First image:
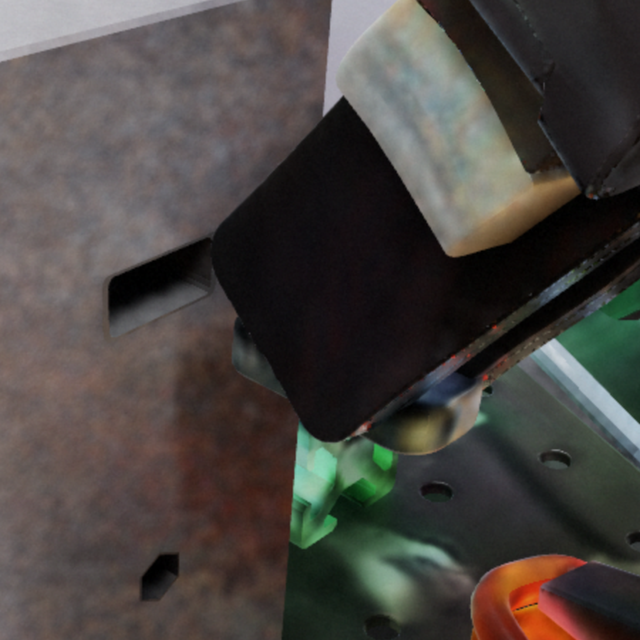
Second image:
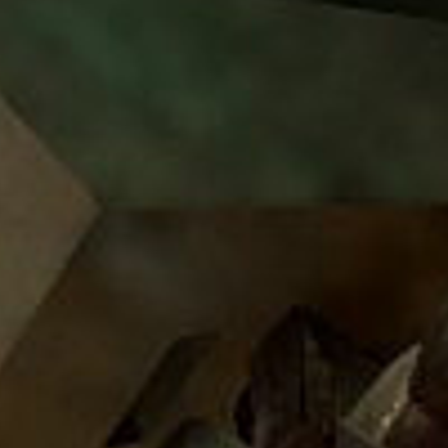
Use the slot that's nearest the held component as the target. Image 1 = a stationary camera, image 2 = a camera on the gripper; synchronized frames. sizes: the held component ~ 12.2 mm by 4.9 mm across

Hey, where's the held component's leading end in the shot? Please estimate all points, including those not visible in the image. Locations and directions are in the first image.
(258, 322)
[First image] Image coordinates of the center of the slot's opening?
(162, 286)
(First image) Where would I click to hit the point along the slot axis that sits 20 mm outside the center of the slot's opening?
(326, 367)
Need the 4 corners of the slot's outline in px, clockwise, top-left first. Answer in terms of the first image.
(108, 279), (212, 235), (210, 292), (109, 340)
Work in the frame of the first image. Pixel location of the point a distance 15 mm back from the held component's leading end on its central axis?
(378, 381)
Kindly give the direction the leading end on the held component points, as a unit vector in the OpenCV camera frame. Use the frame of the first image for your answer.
[-0.77, -0.40, 0.49]
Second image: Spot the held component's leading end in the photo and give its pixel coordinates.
(268, 370)
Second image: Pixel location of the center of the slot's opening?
(159, 393)
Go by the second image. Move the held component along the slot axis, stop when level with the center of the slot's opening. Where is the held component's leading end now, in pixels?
(231, 328)
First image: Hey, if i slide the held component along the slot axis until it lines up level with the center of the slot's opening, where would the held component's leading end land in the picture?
(216, 302)
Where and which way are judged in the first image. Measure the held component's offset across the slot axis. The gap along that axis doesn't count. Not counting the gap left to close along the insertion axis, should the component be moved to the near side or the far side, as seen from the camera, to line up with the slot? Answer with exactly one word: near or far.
near
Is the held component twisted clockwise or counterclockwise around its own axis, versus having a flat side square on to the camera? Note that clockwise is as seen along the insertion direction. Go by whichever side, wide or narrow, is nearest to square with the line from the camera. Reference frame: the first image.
Counterclockwise
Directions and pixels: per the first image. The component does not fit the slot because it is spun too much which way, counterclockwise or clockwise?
clockwise
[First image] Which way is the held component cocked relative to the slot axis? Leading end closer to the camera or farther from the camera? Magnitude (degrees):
1° farther
